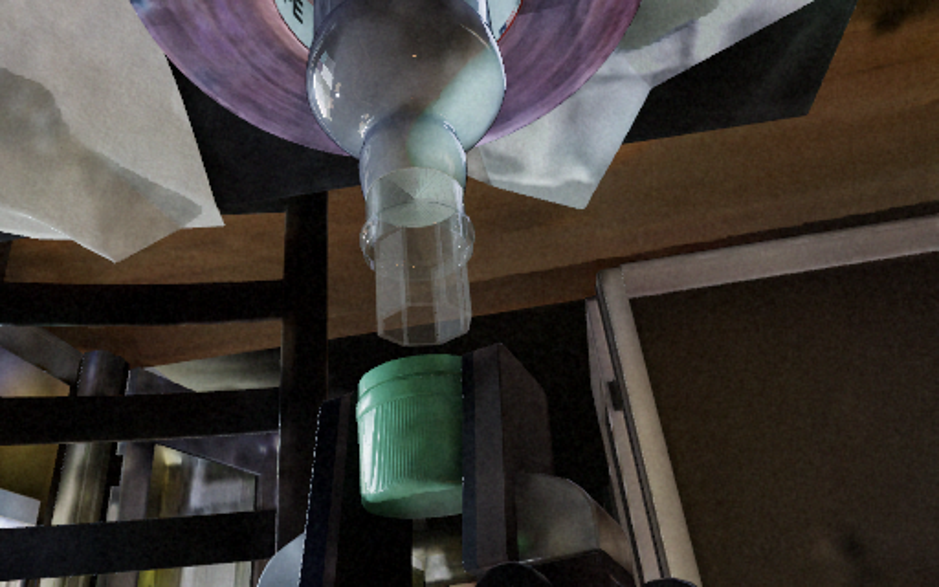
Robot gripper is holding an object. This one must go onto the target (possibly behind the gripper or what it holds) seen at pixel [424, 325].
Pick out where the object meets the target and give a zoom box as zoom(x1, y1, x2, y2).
zoom(210, 150, 610, 550)
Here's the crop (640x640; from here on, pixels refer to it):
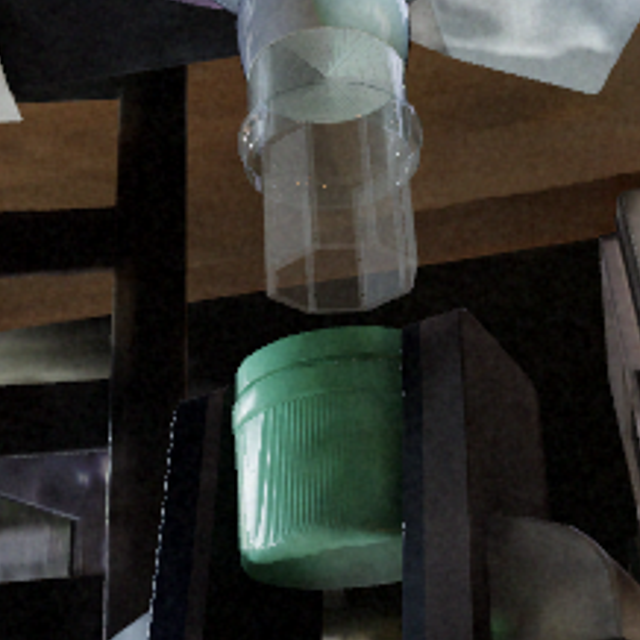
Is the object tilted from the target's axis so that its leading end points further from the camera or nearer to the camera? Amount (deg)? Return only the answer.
0 degrees
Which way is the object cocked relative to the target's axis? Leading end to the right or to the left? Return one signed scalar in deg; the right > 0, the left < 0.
-1
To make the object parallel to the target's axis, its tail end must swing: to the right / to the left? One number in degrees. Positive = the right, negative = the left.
-1
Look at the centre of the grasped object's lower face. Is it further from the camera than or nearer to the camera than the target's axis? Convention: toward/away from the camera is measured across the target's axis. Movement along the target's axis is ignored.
nearer
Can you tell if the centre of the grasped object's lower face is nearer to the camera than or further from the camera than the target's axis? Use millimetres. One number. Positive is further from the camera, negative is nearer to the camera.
-4.8
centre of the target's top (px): (341, 280)
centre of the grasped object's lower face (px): (342, 370)
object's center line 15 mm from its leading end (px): (352, 495)
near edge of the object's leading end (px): (339, 326)
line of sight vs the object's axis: 67 degrees
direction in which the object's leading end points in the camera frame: [-0.11, -0.86, 0.50]
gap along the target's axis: 14.5 mm
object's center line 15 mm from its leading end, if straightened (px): (351, 495)
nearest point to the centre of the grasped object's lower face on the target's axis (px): (348, 385)
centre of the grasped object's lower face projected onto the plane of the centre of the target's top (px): (335, 263)
